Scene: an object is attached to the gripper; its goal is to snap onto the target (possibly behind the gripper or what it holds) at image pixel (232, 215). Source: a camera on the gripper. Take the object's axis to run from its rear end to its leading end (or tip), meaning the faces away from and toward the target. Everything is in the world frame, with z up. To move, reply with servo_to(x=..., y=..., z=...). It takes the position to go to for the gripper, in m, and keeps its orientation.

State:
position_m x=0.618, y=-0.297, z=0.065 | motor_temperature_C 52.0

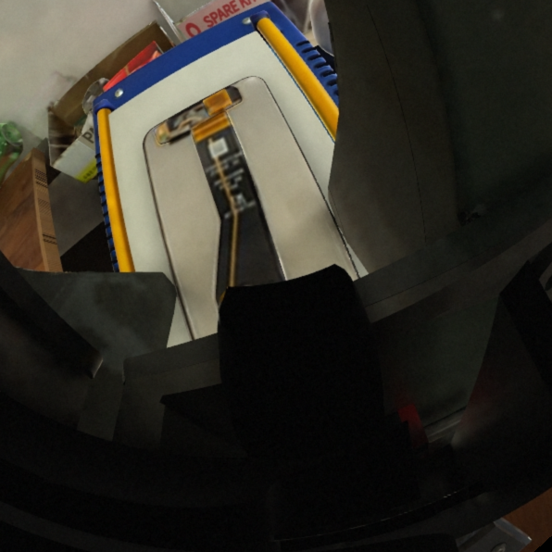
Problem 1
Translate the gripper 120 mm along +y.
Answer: servo_to(x=0.618, y=-0.177, z=0.065)
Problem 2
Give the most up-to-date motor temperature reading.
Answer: 52.0 C
